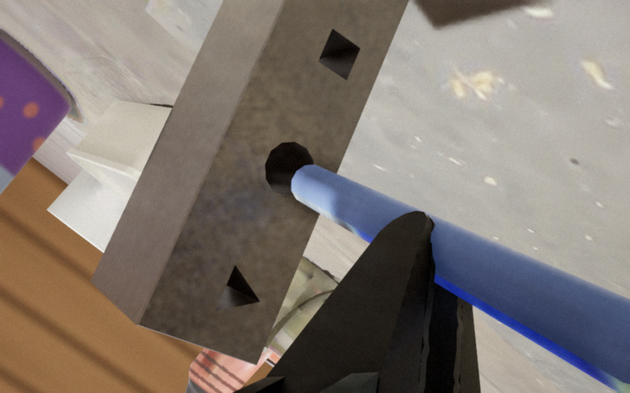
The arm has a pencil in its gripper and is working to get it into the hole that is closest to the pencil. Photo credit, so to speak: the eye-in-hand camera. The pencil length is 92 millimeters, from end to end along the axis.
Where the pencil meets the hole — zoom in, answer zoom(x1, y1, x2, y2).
zoom(240, 50, 450, 260)
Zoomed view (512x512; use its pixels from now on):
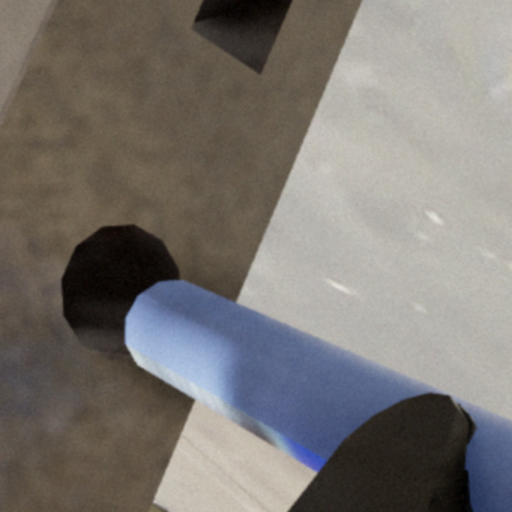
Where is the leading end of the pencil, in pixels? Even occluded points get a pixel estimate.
(170, 327)
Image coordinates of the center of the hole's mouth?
(122, 292)
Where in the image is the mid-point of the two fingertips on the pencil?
(463, 428)
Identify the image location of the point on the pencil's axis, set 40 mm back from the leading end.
(422, 456)
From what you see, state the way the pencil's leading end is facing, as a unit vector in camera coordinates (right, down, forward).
[-0.39, -0.21, 0.90]
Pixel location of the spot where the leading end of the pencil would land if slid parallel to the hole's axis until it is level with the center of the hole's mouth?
(122, 323)
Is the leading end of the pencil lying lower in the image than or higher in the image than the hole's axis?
lower
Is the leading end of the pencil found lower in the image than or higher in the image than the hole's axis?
lower
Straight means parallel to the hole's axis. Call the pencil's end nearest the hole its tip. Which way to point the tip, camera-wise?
Toward the camera.
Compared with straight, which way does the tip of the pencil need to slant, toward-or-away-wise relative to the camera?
Toward the camera
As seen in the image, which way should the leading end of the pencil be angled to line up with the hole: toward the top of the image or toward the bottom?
bottom
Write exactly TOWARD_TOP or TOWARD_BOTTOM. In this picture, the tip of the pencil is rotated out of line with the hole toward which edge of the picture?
TOWARD_TOP
